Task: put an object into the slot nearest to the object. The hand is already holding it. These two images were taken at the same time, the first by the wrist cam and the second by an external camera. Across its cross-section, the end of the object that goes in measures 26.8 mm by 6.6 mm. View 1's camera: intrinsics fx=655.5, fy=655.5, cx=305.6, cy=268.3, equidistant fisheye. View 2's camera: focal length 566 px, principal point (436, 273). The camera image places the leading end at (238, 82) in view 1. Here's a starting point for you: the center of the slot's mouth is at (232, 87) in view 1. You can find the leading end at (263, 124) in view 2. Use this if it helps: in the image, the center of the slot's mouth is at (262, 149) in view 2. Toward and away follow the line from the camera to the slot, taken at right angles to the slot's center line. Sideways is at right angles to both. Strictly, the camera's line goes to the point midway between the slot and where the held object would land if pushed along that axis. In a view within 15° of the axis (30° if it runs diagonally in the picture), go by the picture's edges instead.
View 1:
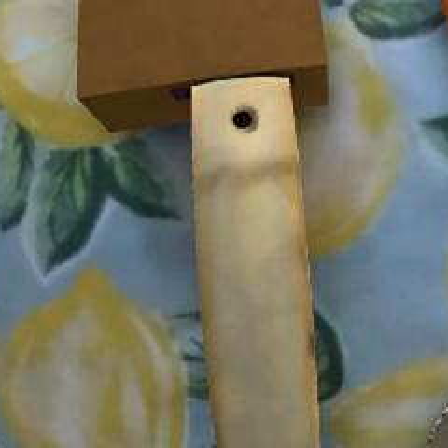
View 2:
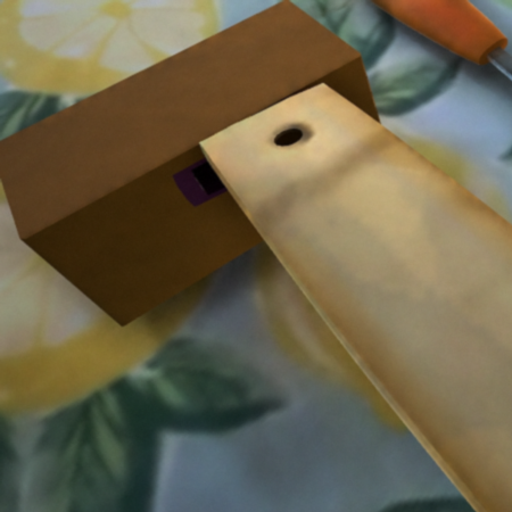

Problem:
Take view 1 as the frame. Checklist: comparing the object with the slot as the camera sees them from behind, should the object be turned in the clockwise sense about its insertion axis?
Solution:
No

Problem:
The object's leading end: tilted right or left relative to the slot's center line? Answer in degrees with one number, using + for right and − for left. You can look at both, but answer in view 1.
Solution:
0.0

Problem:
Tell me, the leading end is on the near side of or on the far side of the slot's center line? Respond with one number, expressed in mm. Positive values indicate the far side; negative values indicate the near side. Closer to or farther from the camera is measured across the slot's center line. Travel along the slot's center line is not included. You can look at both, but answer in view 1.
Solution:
-6

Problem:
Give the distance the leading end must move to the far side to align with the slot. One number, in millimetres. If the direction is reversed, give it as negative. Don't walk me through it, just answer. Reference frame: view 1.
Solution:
6

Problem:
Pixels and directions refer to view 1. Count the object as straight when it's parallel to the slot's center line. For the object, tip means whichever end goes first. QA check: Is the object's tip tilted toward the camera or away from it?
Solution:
The tip is tilted 4.5° away from the camera.

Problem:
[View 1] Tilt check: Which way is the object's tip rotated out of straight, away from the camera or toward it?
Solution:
The tip is rotated 4.5° away from the camera.
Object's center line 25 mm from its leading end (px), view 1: (245, 167)
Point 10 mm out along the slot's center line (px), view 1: (235, 120)
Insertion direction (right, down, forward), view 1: [-0.10, -0.98, 0.14]
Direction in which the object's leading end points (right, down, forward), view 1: [-0.10, -0.97, 0.22]
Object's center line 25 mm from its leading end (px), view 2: (323, 182)
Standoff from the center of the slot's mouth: 1 mm
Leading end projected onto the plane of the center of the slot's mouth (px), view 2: (260, 121)
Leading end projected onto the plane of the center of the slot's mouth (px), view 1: (238, 77)

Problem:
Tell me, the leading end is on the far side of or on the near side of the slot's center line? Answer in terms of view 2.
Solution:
Near side

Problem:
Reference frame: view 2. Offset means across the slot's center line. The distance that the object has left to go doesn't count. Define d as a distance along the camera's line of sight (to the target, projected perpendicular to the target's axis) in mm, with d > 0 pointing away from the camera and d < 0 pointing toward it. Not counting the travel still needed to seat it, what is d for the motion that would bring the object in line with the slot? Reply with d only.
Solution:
5
